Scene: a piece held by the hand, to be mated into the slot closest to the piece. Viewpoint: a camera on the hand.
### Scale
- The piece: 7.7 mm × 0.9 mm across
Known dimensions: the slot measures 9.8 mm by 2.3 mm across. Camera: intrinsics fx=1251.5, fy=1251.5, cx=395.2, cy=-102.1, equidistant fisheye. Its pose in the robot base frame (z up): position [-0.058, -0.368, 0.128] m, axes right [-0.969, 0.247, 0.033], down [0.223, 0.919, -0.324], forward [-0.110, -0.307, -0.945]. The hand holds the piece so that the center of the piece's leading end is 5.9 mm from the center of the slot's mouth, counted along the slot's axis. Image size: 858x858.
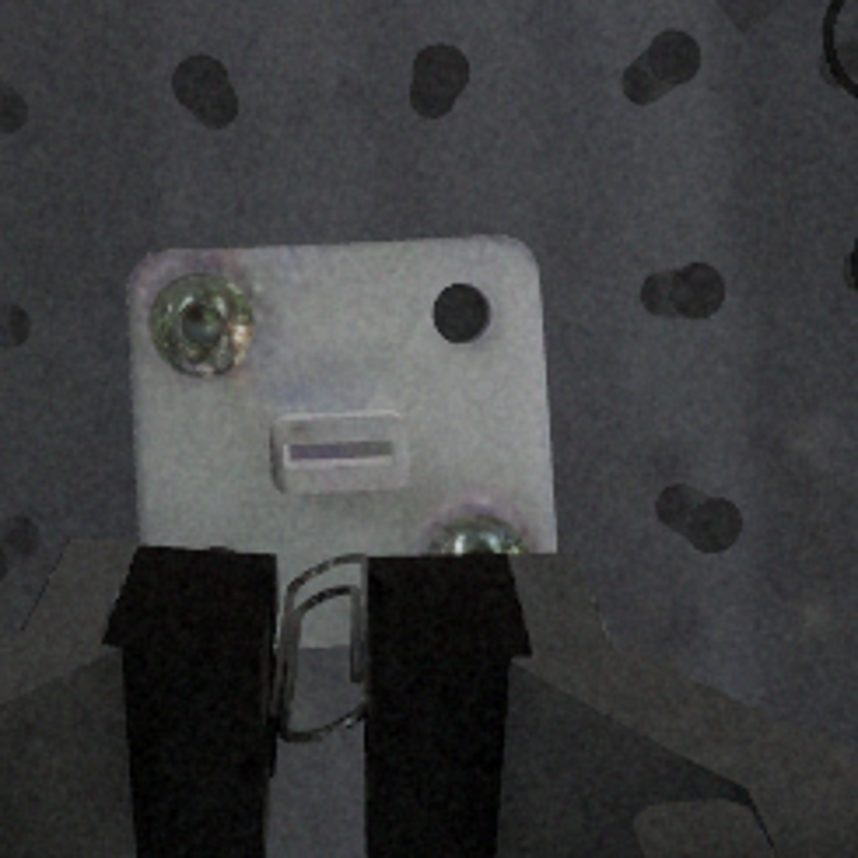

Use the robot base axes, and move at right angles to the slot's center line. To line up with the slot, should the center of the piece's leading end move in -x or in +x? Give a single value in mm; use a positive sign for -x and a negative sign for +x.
2.9
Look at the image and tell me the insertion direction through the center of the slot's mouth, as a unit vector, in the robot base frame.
[0.00, 0.00, -1.00]
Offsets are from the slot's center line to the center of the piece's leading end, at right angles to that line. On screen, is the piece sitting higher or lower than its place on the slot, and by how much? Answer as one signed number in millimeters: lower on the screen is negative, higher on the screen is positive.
-9.1 mm
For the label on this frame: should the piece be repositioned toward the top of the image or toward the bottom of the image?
Top
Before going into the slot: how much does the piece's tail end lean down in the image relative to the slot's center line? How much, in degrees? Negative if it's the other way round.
7.4
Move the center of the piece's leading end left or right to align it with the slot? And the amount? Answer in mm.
Right, 0.7 mm
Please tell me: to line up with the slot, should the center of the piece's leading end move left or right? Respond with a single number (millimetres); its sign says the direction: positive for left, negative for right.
-0.7
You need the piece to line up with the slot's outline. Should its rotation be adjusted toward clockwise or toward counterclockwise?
It should be adjusted toward clockwise.
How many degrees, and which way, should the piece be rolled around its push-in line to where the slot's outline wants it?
20.8° clockwise.
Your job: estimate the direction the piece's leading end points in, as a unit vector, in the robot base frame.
[-0.03, -0.12, -0.99]
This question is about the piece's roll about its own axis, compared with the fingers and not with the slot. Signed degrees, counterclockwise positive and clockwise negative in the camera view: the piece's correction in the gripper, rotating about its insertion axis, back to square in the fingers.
-25.1°
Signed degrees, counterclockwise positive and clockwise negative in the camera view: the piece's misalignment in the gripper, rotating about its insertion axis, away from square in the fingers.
25.1°
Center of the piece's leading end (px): (329,562)
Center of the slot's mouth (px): (339,454)
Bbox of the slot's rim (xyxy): [284, 439, 393, 469]
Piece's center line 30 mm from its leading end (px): (319,707)
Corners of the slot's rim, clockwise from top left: (284,444), (392,439), (393,464), (286,469)
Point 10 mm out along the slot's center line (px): (337,468)
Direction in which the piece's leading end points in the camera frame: [-0.03, 0.20, 0.98]
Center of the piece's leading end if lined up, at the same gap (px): (338,462)
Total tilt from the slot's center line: 7.4°
